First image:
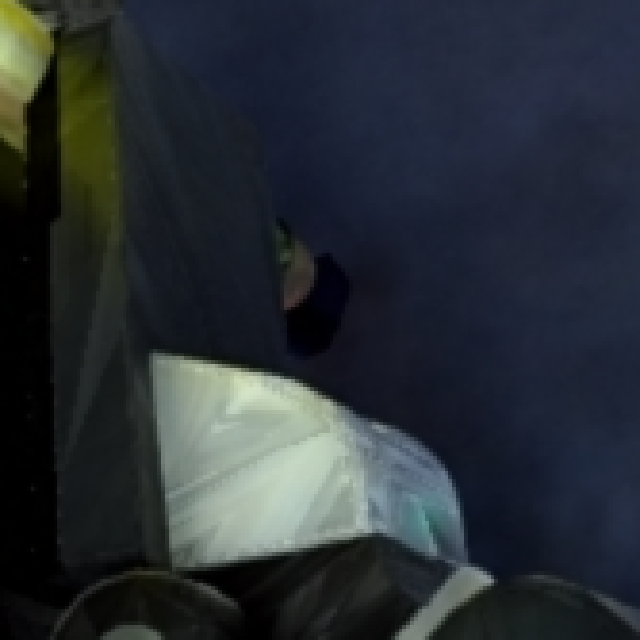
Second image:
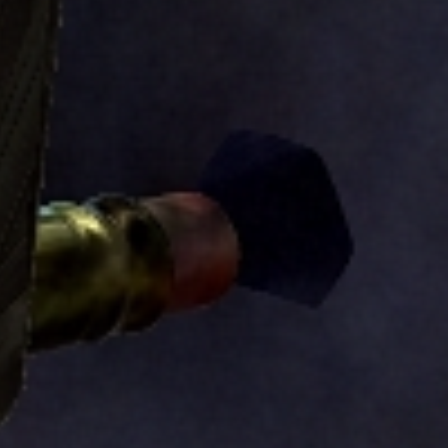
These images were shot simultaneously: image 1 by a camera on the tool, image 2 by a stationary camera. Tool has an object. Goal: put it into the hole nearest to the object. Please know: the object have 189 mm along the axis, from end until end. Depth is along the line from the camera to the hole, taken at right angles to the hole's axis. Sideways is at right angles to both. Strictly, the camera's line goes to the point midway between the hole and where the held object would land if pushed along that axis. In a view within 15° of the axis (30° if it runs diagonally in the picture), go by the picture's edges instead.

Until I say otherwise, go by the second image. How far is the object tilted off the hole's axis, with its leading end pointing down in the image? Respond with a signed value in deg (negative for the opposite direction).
+9
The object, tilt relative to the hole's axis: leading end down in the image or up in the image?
down
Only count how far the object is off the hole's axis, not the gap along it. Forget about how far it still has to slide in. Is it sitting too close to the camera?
No
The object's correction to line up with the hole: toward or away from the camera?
Toward
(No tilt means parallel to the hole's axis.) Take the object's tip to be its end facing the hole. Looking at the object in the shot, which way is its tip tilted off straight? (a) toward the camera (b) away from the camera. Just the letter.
a
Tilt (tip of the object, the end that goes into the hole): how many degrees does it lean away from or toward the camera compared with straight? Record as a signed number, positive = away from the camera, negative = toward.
-6°
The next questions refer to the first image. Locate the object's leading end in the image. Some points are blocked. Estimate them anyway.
(284, 279)
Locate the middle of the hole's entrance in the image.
(298, 306)
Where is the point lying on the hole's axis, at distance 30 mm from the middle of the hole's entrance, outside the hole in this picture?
(50, 165)
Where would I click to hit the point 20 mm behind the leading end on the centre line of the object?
(160, 187)
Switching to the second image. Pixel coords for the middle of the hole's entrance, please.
(270, 225)
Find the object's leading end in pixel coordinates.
(204, 248)
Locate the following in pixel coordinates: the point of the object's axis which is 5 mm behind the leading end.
(131, 263)
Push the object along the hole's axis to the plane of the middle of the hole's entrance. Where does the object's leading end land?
(246, 229)
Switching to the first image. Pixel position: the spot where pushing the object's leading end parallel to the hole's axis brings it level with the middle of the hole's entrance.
(312, 294)
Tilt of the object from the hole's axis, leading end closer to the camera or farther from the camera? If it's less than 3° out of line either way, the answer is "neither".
farther
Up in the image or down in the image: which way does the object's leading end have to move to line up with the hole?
down
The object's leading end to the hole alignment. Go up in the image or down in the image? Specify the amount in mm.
1 mm down
